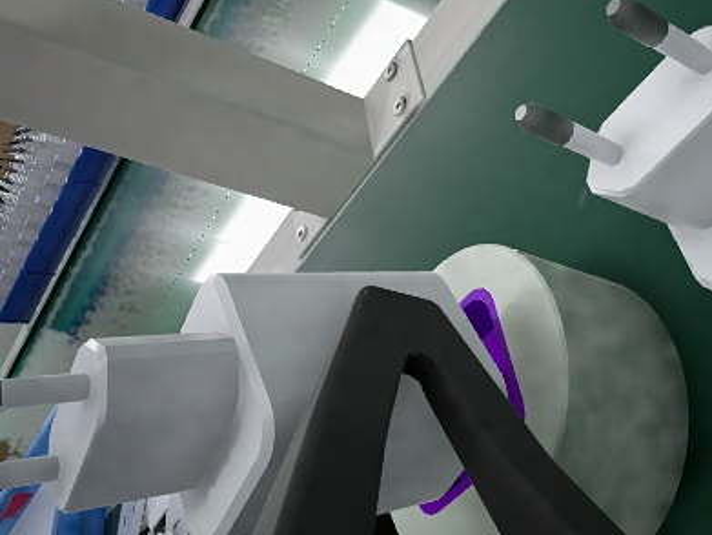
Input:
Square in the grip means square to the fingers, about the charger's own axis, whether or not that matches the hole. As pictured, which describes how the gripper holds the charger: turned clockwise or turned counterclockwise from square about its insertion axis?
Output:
It's held turned counterclockwise from square.
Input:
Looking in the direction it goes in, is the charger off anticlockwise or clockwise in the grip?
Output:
anticlockwise
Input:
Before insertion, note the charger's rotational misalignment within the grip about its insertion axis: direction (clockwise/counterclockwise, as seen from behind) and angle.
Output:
Counterclockwise, 6°
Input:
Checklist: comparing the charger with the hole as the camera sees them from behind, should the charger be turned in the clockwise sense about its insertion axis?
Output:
Yes
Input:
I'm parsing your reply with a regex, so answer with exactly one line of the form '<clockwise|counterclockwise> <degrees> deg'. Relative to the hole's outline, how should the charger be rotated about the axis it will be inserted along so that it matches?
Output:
clockwise 7 deg
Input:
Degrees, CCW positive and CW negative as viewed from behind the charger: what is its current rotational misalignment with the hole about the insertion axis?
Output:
7°
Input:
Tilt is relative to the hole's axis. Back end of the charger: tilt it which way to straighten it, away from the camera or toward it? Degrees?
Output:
Away from the camera, 5°
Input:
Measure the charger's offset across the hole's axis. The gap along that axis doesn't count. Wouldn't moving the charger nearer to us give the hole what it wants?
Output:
No
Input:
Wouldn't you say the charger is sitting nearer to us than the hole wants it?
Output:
Yes
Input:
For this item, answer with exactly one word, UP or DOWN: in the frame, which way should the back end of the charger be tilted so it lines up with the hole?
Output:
UP
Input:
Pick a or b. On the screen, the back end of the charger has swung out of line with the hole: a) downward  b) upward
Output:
a
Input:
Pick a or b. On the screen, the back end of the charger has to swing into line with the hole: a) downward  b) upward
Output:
b
